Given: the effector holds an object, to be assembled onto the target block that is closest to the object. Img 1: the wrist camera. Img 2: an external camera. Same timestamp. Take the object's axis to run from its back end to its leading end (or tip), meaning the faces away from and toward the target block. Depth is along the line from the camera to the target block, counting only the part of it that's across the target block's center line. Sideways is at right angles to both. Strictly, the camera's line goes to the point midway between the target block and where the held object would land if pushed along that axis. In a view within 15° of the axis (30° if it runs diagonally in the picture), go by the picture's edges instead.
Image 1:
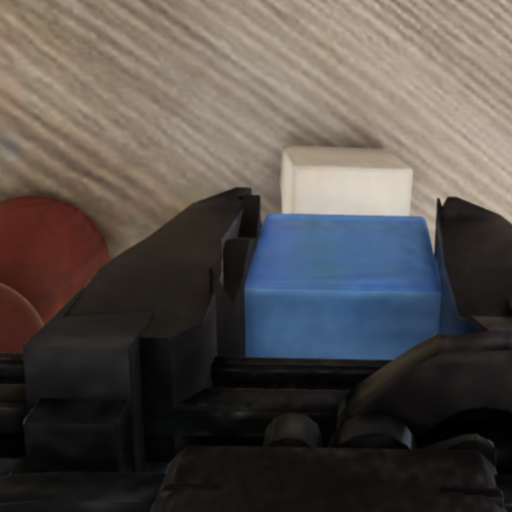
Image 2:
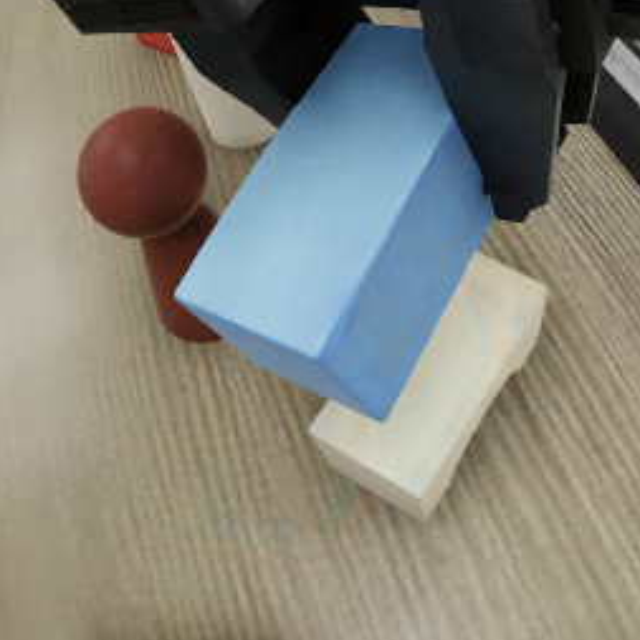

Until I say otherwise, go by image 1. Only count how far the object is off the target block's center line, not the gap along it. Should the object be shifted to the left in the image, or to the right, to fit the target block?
It should be shifted to the right.
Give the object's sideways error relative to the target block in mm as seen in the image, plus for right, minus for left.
-6 mm
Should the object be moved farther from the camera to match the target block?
Yes
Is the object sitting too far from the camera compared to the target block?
No
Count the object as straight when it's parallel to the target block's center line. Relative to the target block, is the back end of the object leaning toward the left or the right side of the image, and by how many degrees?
Toward the left side, 13 degrees
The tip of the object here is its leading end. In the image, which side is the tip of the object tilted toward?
Right
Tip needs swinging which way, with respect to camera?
Away from the camera.
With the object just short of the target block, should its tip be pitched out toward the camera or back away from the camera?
Back away from the camera
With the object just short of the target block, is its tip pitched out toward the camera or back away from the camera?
Out toward the camera
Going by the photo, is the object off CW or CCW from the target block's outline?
It's off 3° CCW.
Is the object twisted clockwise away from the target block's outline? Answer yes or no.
No
